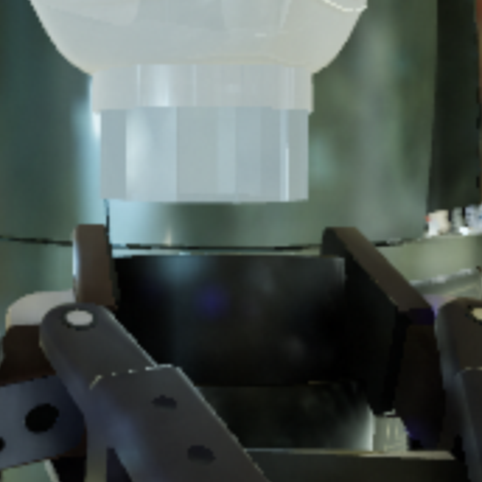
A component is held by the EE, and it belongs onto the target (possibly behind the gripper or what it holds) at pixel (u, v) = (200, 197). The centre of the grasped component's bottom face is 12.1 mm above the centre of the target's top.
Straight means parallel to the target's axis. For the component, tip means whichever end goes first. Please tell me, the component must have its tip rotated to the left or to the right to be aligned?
To the right.

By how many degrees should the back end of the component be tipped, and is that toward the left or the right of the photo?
2°, toward the left.

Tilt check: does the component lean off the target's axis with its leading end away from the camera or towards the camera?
Away

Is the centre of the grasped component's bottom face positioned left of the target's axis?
No

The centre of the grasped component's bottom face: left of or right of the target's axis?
Right

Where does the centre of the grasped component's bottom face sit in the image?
(220,257)

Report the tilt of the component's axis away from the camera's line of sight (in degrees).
87°

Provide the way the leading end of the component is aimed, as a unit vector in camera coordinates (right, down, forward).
[0.00, -0.99, 0.15]

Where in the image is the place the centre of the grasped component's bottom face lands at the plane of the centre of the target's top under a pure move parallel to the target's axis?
(220,197)
